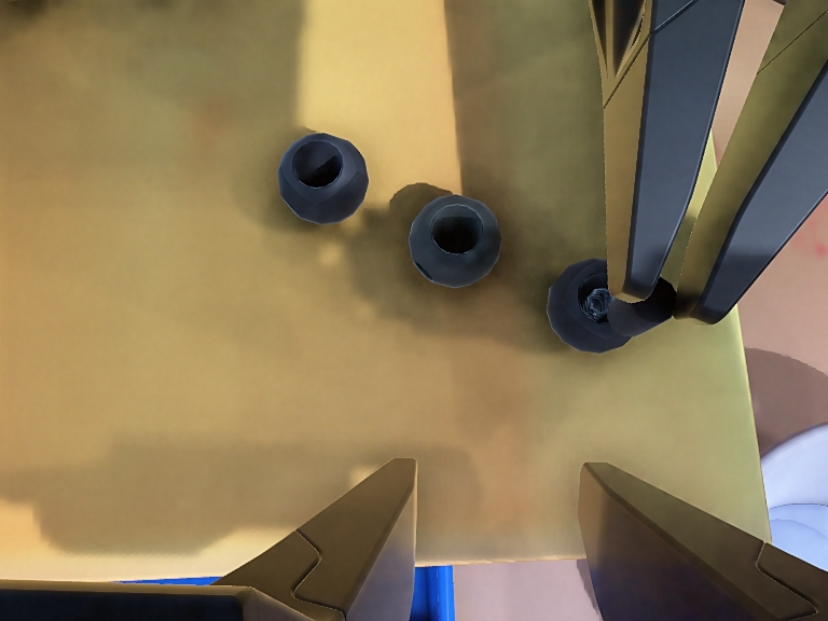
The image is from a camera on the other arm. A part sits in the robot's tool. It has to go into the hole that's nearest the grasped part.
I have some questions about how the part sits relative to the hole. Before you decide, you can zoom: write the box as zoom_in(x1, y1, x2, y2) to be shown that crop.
zoom_in(530, 260, 690, 420)
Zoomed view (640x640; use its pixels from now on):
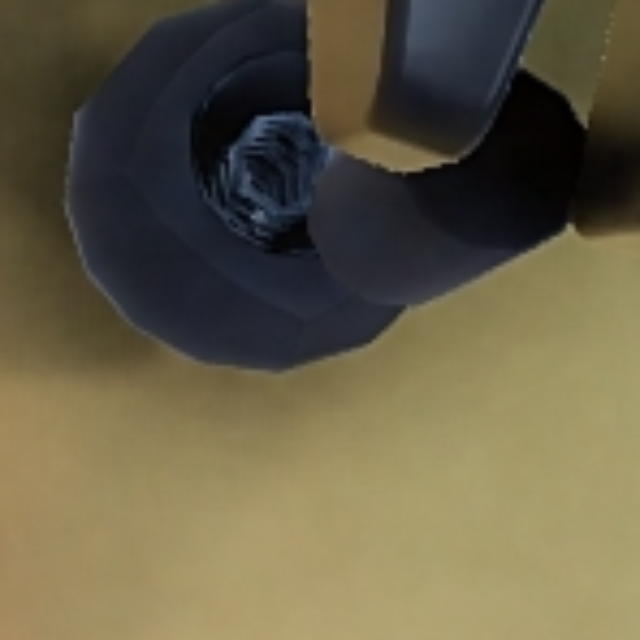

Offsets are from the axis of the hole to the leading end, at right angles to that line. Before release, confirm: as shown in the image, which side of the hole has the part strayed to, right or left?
Right

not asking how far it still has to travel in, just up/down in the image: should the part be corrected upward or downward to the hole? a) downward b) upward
b

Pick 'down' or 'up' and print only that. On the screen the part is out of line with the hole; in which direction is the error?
down

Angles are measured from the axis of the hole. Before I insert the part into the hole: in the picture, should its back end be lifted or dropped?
Dropped

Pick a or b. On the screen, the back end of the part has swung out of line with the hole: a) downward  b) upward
b
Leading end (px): x=392, y=222
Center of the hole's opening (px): x=299, y=151
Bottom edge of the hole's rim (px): x=305, y=252
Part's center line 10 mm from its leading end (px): x=473, y=169
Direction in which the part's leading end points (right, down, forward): [0.00, 0.22, 0.98]
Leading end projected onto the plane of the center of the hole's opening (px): x=374, y=233
